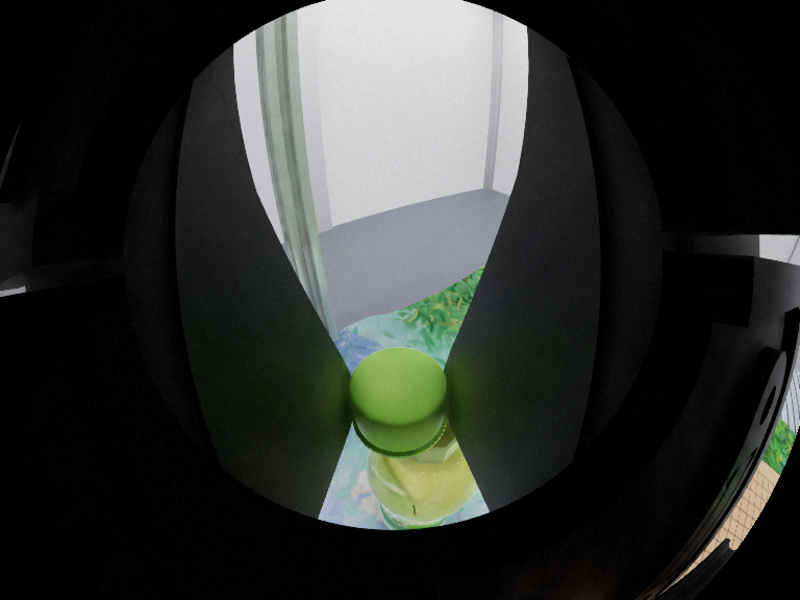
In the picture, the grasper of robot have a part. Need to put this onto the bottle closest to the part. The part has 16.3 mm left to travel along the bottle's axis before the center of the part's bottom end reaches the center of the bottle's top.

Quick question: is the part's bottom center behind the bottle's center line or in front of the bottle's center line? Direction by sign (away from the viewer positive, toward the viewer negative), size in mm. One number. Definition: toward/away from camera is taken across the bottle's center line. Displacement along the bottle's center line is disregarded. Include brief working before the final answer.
Bottom at x=399, y=414, bottle at x=432, y=422
Gap along the axis ≈ 16.3 mm
Pushed straight on, it lands at x=400, y=434
Its miss has a component of 13.8 px toward the viewer
Scale that way ≈ 2.21 px/mm
Offset = 13.8 / 2.21 = 6.2 mm
So: -6.2

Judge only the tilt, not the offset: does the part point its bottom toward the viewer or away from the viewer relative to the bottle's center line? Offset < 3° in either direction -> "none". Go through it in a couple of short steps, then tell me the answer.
Bottom at x=399, y=414
10 mm back along its center line: x=398, y=399
If it were straight, that would be at x=399, y=400
The difference has a component of 0.6 px away from the viewer
At about 2.64 px/mm, that's 0.6 / 2.64 = 0.2 mm
Its tail end leans asin(0.2 / 10) = 1° that way, so its bottom points toward the viewer
So: none
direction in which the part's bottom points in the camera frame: [0.03, 0.79, 0.61]
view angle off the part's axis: 30°
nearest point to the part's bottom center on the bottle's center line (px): x=436, y=402
